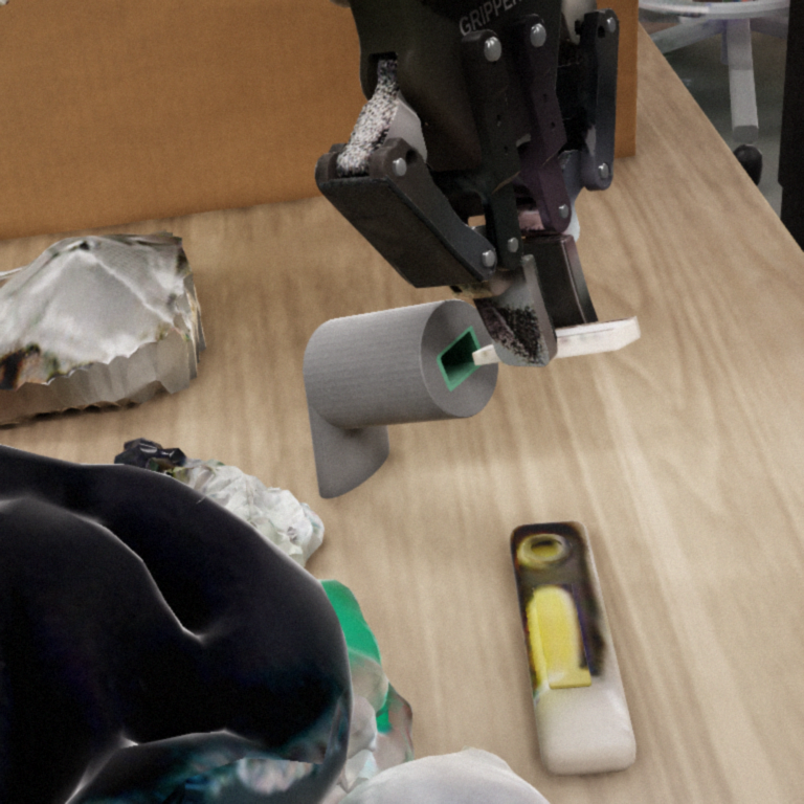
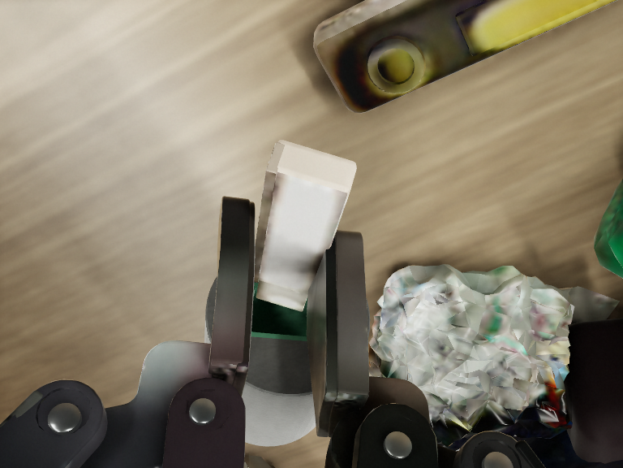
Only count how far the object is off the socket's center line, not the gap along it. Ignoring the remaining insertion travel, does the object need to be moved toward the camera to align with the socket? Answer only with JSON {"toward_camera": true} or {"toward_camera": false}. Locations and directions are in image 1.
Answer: {"toward_camera": true}
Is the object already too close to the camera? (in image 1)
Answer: No
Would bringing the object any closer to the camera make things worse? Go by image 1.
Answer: No
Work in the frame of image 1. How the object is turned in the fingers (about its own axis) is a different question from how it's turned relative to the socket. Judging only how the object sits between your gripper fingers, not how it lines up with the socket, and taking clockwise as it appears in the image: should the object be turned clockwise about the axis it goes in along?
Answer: No
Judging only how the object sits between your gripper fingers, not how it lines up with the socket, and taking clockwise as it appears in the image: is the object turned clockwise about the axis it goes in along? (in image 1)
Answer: Yes
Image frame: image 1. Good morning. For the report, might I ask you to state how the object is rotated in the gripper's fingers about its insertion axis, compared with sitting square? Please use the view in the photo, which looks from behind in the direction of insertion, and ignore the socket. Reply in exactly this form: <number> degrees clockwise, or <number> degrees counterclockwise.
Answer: 13 degrees clockwise
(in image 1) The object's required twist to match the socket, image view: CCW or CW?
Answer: CCW
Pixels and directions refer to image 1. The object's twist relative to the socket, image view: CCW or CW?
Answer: CW
